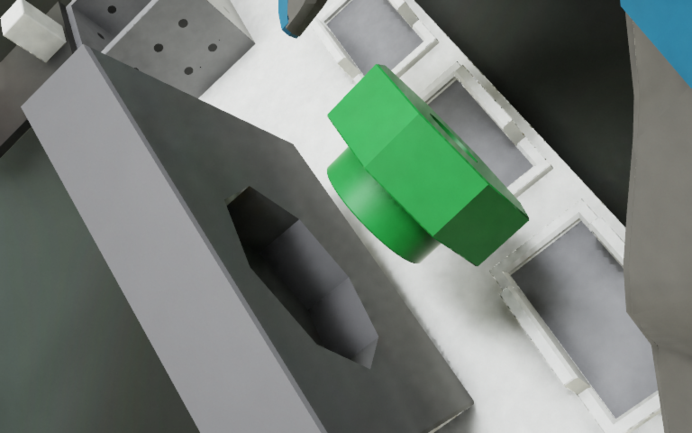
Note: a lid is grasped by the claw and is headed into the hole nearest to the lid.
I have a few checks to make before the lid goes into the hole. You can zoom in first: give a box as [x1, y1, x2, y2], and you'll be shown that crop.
[130, 53, 510, 433]
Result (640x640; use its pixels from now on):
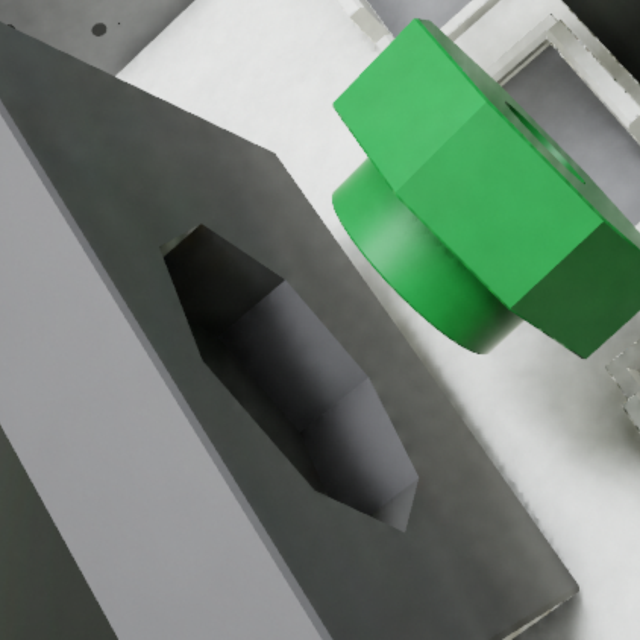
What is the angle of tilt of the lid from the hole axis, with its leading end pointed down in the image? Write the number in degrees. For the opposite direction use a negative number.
+5
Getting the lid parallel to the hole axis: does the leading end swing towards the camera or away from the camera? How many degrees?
towards, 1°
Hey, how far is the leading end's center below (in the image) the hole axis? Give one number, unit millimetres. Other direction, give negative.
-0.5
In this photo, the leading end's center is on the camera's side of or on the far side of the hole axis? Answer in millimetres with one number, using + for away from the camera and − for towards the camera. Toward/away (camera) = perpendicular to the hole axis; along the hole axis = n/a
-0.4
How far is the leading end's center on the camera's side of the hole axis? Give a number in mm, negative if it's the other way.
+0.4
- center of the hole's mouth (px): [297, 370]
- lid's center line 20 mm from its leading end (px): [527, 160]
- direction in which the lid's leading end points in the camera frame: [-0.69, 0.68, 0.23]
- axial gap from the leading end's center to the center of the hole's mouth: 19.8 mm
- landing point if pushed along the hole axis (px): [294, 367]
